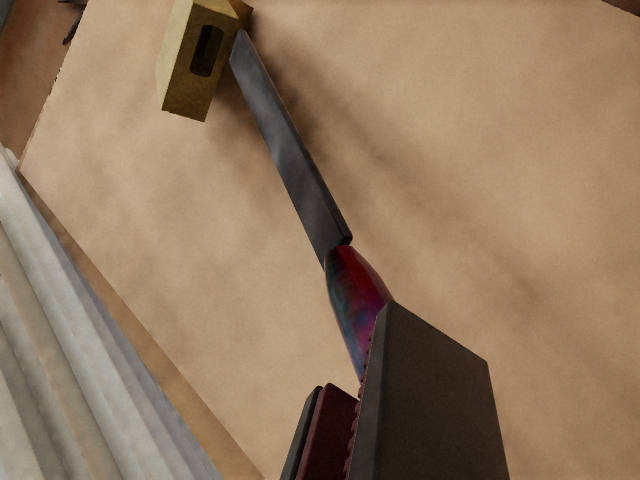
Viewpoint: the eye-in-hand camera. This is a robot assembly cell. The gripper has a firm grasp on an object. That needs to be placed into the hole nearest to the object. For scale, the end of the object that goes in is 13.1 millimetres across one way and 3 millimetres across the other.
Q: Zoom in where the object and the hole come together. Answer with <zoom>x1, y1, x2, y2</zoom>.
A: <zoom>150, 0, 320, 170</zoom>
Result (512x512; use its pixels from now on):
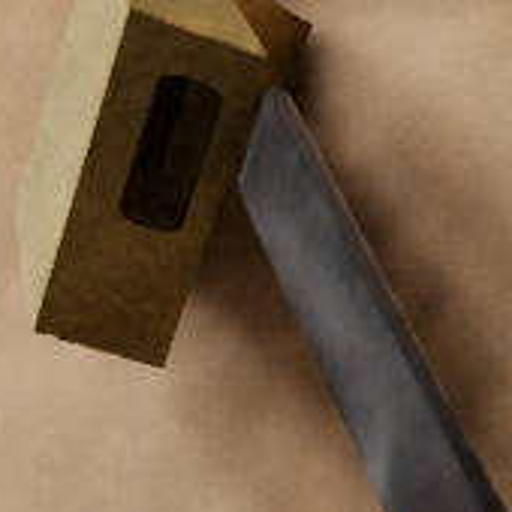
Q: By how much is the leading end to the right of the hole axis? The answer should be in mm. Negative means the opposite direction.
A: +10.1
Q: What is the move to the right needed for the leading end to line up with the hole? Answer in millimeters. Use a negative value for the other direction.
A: -10.1
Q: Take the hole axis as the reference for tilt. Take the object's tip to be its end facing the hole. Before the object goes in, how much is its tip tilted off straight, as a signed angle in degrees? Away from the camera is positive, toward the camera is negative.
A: -13°
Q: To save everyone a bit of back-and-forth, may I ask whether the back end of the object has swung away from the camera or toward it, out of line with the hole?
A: Away
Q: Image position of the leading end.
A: (261, 138)
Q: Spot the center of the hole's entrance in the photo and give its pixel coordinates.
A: (170, 155)
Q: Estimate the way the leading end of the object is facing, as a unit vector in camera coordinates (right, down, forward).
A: [-0.33, -0.69, 0.65]
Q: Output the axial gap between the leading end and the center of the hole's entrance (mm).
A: 2.6 mm
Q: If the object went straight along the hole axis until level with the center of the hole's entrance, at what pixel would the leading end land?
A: (257, 132)
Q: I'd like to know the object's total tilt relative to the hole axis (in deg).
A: 13°
